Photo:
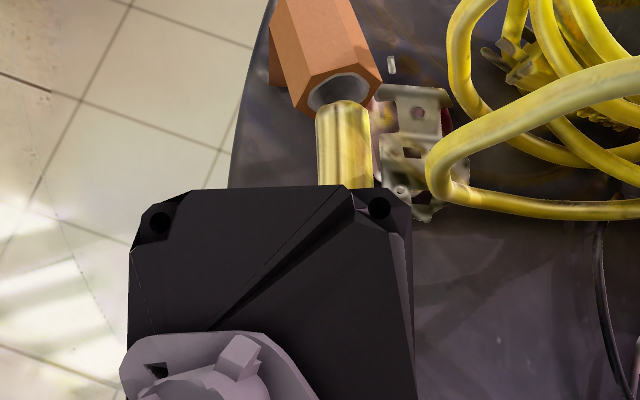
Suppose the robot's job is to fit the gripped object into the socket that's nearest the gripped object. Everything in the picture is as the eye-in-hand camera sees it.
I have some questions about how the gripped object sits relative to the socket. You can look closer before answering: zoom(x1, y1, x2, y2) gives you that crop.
zoom(280, 20, 450, 190)
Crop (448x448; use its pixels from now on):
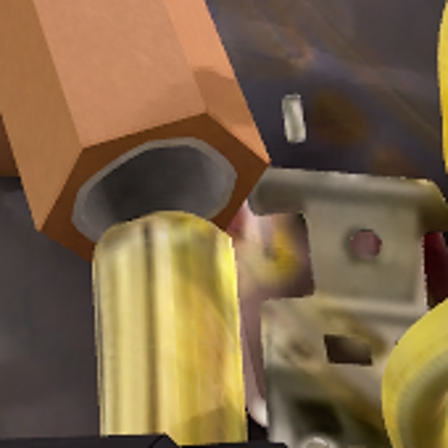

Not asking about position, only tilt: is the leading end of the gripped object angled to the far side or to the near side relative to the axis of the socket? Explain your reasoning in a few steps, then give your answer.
If it were straight, the gripped object would be seen about 54° from end-on
It's seen about 70° from end-on
Its back end leans 70 - 54 = 16° to the far side, so its leading end points to the near side
=> near side

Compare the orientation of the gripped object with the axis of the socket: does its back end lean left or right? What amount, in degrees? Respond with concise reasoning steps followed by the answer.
Leading end at [160, 219]
20 mm back along its center line: [169, 368]
If it were straight, that would be at [205, 343]
The difference has a component of 42.2 px left
At about 7.99 px/mm, that's 42.2 / 7.99 = 5.3 mm
Its back end leans asin(5.3 / 20) = 15° that way, so its leading end points right
=> left, 15 degrees

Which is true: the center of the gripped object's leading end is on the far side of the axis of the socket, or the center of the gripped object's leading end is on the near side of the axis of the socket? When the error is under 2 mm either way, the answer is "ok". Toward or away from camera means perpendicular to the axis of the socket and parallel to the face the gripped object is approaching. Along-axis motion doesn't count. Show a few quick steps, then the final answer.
Leading end at [160, 219], socket at [154, 198]
Gap along the axis ≈ 3.9 mm
Pushed straight in, it lands at [152, 196]
Its miss has a component of 1.9 px to the near side
Scale that way ≈ 4.68 px/mm
Offset = 1.9 / 4.68 = 0.4 mm
=> ok

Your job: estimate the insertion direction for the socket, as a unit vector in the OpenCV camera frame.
[-0.26, -0.85, 0.47]

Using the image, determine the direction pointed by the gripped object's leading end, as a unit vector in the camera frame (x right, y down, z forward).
[-0.05, -0.98, 0.18]

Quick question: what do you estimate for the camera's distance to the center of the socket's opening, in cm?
19.8 cm

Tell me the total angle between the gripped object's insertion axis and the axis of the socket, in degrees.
22 degrees
